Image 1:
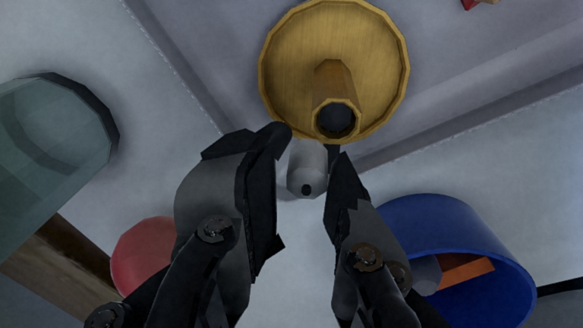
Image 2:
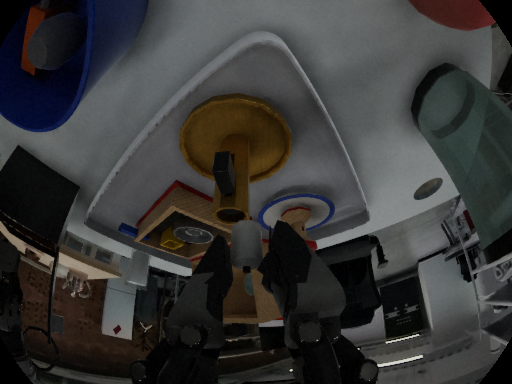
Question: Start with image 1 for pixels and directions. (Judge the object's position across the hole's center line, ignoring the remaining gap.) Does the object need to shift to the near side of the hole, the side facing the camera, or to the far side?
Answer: near
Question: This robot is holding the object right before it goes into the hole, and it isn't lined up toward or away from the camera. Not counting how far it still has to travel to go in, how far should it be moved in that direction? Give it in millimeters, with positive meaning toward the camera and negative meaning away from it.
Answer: +8.5 mm
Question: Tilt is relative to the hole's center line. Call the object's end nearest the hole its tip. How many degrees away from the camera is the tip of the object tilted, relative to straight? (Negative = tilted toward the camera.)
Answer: -5°
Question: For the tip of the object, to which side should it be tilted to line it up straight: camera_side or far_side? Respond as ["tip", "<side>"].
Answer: ["tip", "far_side"]
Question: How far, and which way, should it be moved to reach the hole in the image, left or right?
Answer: 12.3 mm right
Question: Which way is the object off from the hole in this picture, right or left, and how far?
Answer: Left, 12.3 mm
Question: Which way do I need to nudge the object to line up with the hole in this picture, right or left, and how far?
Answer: Right, 12.3 mm
